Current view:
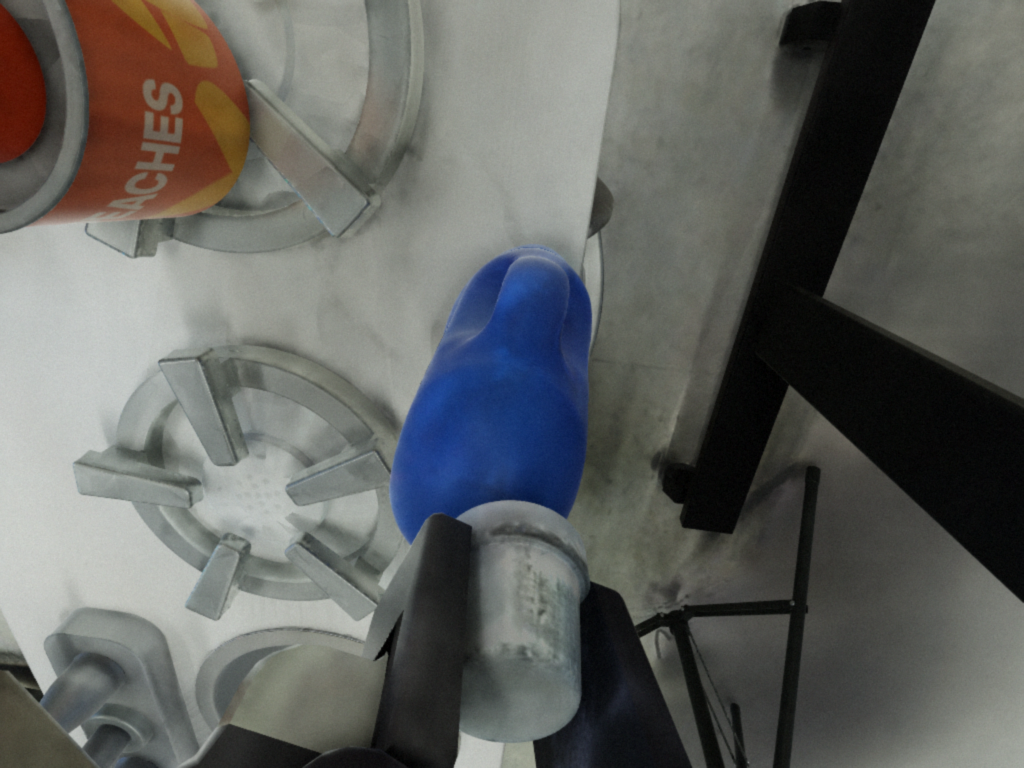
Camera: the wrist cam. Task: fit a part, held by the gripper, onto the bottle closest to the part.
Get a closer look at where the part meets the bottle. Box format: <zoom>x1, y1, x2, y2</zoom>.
<zoom>320, 438, 650, 768</zoom>
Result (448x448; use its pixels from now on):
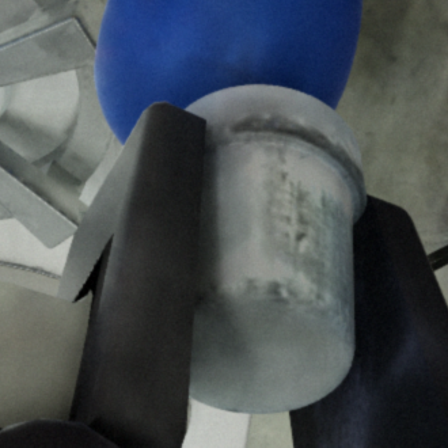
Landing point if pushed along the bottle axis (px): [262, 139]
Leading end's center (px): [260, 162]
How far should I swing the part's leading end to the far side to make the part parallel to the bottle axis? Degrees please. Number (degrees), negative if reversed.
0
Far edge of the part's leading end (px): [247, 232]
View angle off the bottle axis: 42°
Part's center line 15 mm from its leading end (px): [256, 268]
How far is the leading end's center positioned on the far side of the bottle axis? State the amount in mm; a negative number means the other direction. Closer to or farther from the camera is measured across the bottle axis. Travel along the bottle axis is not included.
2.2
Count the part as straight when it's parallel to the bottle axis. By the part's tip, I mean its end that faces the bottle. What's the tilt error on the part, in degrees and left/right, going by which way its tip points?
3° left
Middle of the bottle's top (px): [210, 117]
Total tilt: 3°
